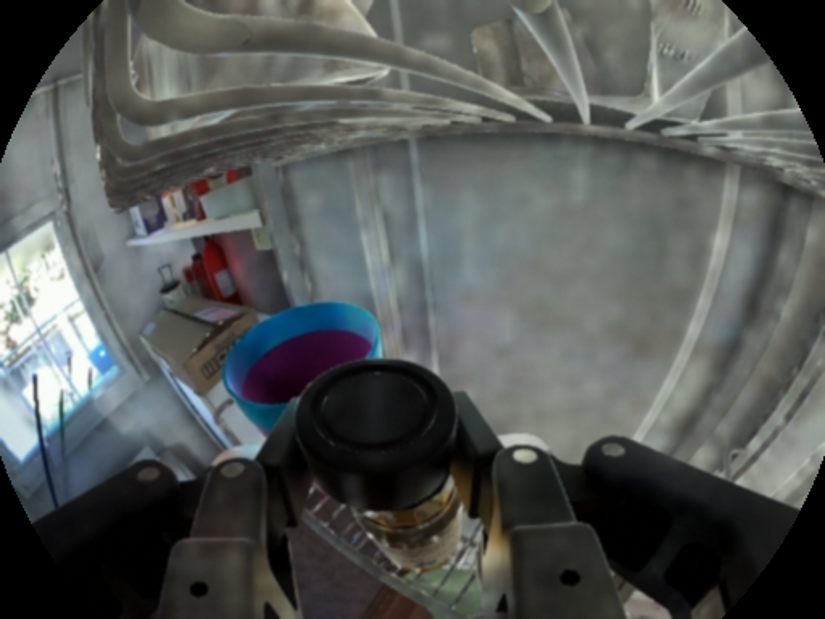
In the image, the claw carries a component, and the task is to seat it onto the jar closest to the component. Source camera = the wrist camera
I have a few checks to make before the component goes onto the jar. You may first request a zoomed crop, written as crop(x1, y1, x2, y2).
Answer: crop(270, 290, 550, 570)
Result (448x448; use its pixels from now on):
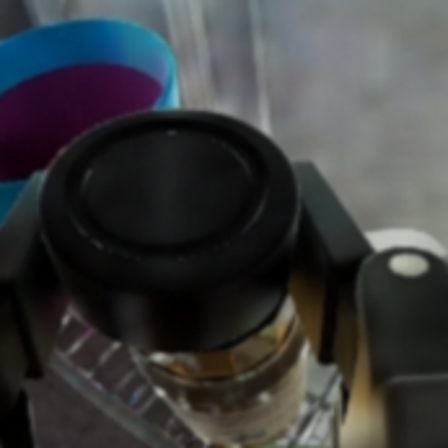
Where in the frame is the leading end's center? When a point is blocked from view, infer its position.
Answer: [175, 253]
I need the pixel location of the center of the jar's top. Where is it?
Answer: [198, 268]
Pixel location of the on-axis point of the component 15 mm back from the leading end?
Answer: [168, 200]
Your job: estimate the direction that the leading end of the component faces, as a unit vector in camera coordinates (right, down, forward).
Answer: [0.01, 0.90, 0.44]
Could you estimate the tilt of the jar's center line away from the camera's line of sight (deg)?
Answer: 32 deg
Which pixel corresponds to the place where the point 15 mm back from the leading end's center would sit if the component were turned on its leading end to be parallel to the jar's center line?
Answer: [159, 205]
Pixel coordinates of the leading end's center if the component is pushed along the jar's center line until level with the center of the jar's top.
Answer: [182, 271]
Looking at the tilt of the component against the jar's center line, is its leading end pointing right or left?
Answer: left
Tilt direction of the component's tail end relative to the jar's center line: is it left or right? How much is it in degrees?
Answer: right, 7 deg
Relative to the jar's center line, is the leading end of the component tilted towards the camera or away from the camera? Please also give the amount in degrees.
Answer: towards, 3 deg
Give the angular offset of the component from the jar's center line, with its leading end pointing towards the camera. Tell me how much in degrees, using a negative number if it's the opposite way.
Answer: 3
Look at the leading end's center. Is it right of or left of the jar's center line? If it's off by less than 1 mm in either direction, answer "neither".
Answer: left
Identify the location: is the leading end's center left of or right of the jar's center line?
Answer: left
